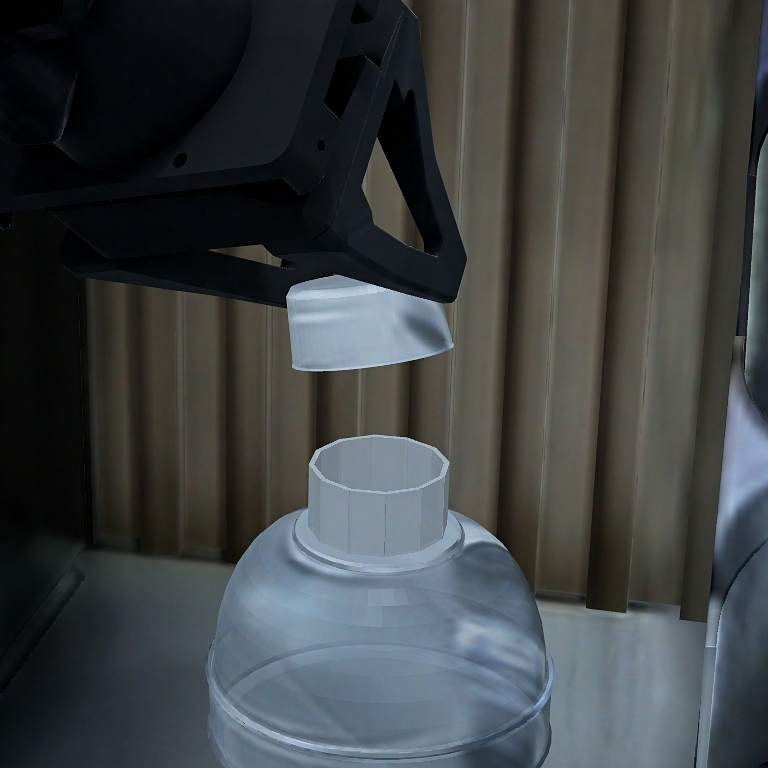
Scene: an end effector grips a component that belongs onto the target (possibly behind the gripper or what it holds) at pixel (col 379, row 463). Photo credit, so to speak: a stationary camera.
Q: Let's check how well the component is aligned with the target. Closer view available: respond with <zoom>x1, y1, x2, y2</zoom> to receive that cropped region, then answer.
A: <zoom>200, 210, 520, 530</zoom>
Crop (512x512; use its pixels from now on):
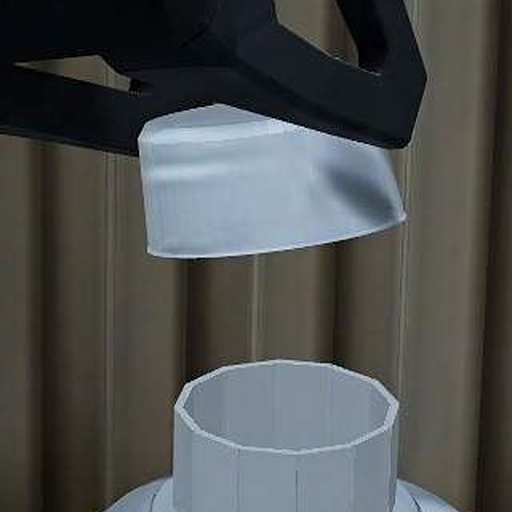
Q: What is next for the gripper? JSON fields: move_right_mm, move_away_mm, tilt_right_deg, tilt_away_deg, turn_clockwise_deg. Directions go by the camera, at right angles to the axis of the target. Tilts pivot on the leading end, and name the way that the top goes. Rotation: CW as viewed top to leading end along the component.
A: {"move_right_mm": 2.3, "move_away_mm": -17.4, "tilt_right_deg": 9, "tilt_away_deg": -14, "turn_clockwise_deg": 0}
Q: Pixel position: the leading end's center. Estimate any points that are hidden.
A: (276, 232)
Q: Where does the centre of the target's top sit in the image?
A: (287, 405)
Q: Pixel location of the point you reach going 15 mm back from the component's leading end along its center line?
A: (264, 142)
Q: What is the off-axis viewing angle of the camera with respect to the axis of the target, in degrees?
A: 65°
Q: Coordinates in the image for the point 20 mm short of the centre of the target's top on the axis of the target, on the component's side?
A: (289, 291)
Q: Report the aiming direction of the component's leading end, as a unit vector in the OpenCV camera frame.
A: [0.13, 0.98, 0.15]
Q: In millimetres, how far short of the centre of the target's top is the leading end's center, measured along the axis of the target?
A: 23.0 mm
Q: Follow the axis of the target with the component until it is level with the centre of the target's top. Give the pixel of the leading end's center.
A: (273, 360)
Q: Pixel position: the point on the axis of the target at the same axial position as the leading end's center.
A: (290, 273)
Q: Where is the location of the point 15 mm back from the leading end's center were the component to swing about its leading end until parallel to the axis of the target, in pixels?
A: (278, 146)
